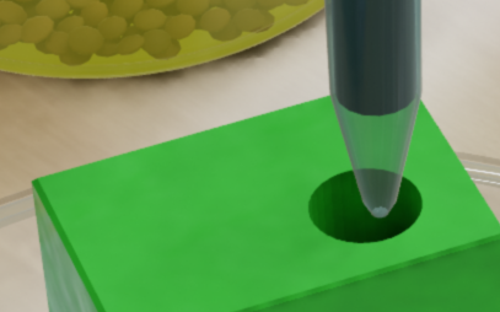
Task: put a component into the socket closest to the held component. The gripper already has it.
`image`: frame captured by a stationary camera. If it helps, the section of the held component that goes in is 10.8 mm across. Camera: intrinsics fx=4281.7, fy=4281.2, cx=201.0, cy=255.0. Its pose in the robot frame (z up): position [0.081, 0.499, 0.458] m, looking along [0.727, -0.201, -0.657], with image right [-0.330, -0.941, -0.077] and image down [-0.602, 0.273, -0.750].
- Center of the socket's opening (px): (365, 205)
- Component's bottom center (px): (380, 212)
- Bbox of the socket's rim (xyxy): [308, 168, 422, 243]
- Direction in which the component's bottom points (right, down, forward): [0.05, 0.76, 0.64]
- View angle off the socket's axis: 49 deg
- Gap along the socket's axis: 2 mm
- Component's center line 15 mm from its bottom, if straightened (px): (373, 113)
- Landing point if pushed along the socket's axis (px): (381, 227)
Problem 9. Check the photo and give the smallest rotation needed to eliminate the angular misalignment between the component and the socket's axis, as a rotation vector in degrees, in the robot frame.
[-2, -1, 0]
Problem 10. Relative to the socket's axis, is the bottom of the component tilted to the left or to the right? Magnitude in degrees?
1 deg left
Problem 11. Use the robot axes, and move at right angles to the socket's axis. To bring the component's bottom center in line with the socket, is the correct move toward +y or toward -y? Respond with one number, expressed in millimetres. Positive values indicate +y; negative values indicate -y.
0
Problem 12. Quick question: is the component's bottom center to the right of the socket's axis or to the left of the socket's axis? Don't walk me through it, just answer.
Right
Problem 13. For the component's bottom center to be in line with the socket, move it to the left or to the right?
Left
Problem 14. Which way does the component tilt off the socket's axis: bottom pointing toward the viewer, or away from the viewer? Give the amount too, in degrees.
1 deg toward
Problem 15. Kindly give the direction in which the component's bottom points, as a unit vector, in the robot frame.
[-0.01, 0.03, -1.00]
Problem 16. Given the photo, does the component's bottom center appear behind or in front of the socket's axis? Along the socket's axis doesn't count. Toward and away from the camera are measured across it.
In front
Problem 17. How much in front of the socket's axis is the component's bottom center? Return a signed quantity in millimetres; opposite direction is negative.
4
